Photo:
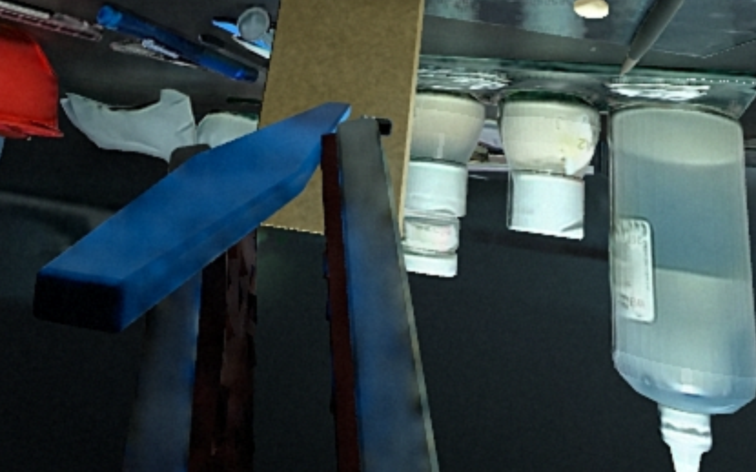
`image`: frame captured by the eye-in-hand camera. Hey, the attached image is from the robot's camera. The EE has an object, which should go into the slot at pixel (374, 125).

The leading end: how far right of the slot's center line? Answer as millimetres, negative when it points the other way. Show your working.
Leading end at (338, 107), slot at (374, 125)
Gap along the axis ≈ 12.3 mm
Pushed straight in, it lands at (344, 114)
Its miss has a component of 30.3 px left
Scale that way ≈ 3.87 px/mm
Offset = 30.3 / 3.87 = 7.8 mm
Final answer: -7.8
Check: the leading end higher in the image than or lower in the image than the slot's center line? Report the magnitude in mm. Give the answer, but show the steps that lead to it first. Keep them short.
Leading end at (338, 107), slot at (374, 125)
Gap along the axis ≈ 12.3 mm
Pushed straight in, it lands at (344, 114)
Its miss has a component of 11.5 px up in the image
Scale that way ≈ 4.02 px/mm
Offset = 11.5 / 4.02 = 2.9 mm
Final answer: 2.9 mm higher
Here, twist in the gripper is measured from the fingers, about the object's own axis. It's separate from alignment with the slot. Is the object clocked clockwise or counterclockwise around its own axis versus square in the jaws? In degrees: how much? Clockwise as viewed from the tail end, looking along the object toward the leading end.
11° clockwise
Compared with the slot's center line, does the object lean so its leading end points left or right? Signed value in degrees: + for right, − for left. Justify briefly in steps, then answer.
Leading end at (338, 107)
50 mm back along its center line: (309, 128)
If it were straight, that would be at (303, 65)
The difference has a component of 6.3 px right
At about 5.64 px/mm, that's 6.3 / 5.64 = 1.1 mm
Its tail end leans asin(1.1 / 50) = 1° that way, so its leading end points left
Final answer: -1
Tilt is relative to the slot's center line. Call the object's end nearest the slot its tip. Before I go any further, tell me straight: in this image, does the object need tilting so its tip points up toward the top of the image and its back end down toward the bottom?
No
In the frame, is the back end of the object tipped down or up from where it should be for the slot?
down
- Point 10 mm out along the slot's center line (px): (371, 120)
